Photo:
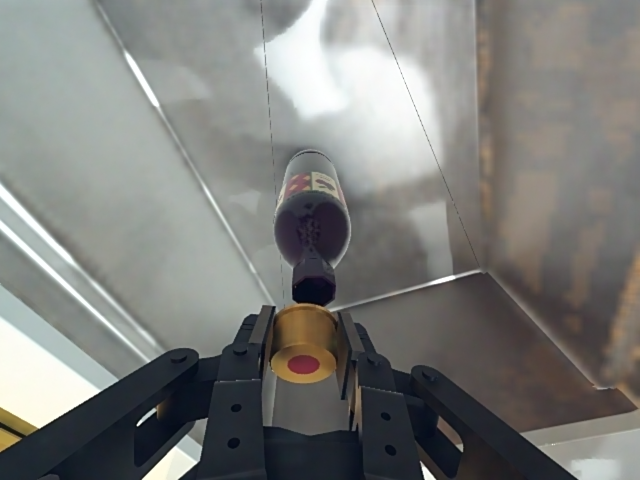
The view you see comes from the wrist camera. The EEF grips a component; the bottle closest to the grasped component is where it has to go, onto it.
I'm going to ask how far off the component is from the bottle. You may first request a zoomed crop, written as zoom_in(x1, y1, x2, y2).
zoom_in(250, 270, 380, 400)
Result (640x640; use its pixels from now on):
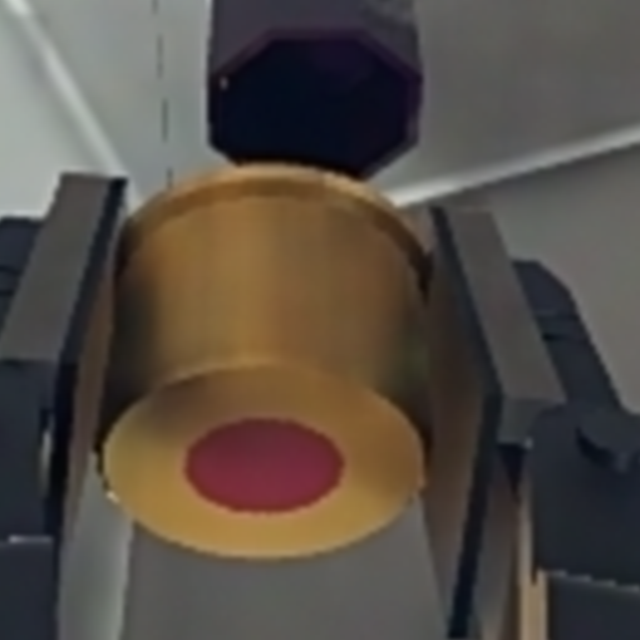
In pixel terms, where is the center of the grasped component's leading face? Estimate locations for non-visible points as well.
(270, 283)
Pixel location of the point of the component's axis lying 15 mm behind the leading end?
(265, 417)
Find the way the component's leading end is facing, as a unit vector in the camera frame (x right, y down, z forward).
[-0.02, -0.53, 0.85]
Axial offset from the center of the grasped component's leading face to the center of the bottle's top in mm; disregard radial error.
22.3 mm
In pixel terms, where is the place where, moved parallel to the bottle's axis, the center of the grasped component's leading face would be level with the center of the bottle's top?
(272, 129)
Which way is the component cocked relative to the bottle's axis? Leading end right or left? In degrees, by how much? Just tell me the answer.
Right, 1 degree
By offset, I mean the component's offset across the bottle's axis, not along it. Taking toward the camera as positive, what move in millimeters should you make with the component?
2.7 mm
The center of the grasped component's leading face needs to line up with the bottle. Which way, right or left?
Right
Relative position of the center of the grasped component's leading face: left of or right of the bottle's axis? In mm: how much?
Left, 4.8 mm
